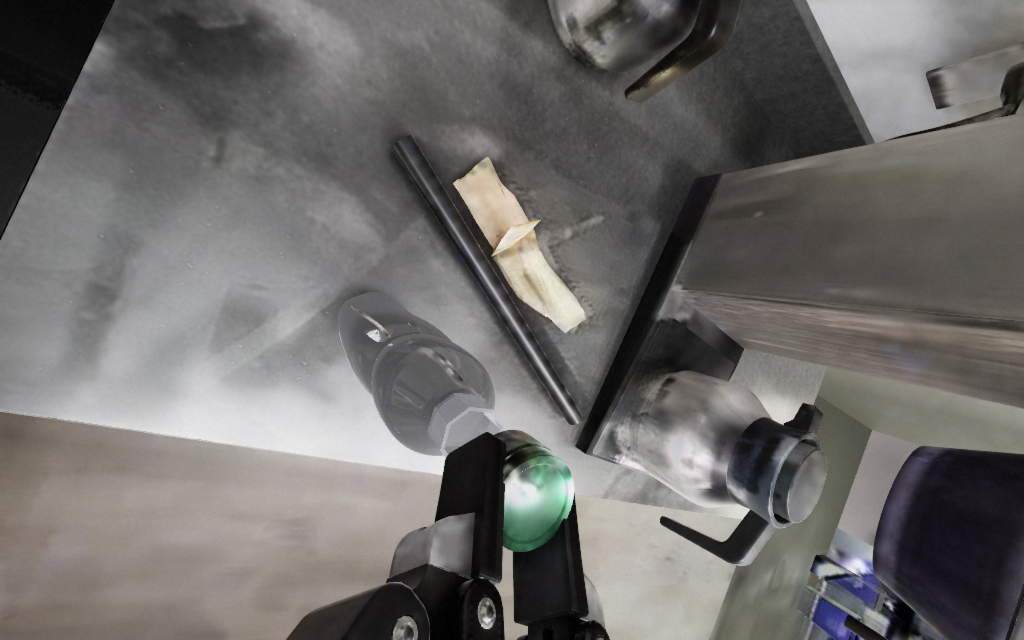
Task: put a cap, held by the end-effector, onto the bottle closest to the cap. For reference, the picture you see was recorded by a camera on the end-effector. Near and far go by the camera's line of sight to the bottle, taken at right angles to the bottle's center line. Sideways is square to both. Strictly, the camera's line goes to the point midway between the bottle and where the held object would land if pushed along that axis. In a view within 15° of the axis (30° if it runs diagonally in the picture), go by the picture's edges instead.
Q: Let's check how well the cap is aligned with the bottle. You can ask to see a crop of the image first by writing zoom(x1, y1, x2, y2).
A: zoom(420, 380, 600, 560)
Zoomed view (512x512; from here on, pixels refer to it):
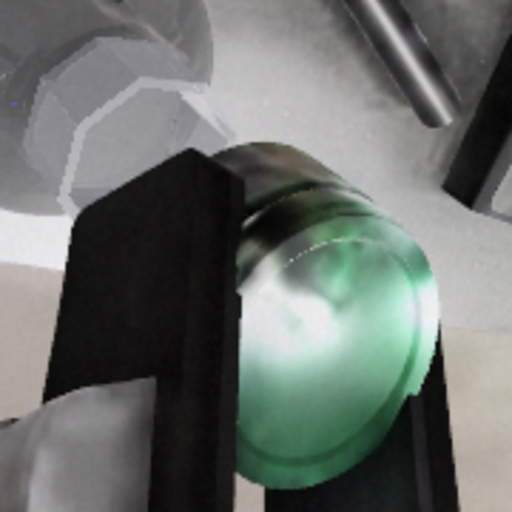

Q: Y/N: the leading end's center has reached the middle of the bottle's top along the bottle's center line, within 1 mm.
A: No
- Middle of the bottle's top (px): [151, 167]

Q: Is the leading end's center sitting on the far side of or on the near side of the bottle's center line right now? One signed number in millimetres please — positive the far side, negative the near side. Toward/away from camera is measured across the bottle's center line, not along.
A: 9.4
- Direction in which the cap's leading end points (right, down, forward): [-0.47, -0.09, 0.88]
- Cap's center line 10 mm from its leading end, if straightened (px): [281, 310]
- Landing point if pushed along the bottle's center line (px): [192, 207]
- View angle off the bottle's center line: 35°
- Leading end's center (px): [241, 263]
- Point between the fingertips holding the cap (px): [261, 254]
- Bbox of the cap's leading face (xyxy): [123, 140, 346, 387]
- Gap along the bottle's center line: 14.2 mm

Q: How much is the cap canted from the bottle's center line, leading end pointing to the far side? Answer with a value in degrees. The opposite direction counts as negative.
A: 3

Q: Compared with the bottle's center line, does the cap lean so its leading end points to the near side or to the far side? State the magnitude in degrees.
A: 3° to the far side
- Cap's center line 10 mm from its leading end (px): [281, 304]
